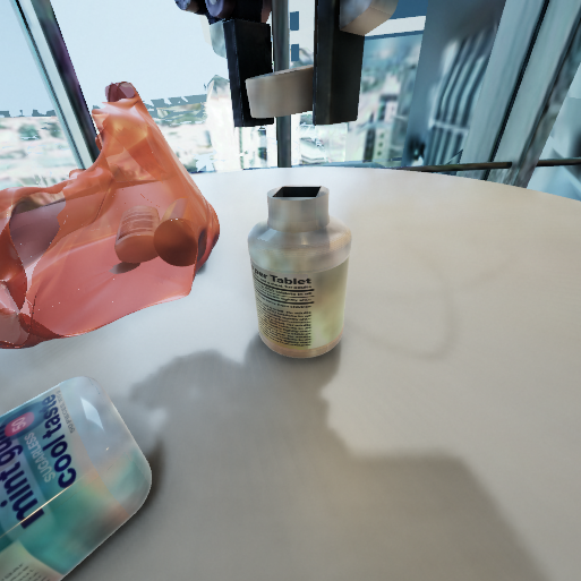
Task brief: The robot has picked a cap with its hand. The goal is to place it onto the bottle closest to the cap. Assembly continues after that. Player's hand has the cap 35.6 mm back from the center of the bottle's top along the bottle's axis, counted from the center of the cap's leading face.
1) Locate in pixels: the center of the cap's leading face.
(296, 106)
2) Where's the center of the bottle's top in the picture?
(297, 191)
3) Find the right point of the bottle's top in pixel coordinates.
(329, 189)
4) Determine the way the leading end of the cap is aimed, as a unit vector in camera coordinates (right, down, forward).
[0.16, 0.77, 0.61]
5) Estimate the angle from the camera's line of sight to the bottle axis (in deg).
76.0
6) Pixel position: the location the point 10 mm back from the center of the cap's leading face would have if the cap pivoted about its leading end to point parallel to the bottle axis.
(295, 77)
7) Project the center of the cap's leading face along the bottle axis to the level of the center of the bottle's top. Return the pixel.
(297, 191)
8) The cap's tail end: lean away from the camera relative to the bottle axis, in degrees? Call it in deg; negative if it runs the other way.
-6.7
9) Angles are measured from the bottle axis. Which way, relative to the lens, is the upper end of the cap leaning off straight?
Toward the lens
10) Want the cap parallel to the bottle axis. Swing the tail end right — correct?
Yes
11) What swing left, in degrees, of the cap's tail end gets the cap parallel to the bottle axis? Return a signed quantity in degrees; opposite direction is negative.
-4.5
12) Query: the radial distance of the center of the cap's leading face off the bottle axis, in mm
0.5
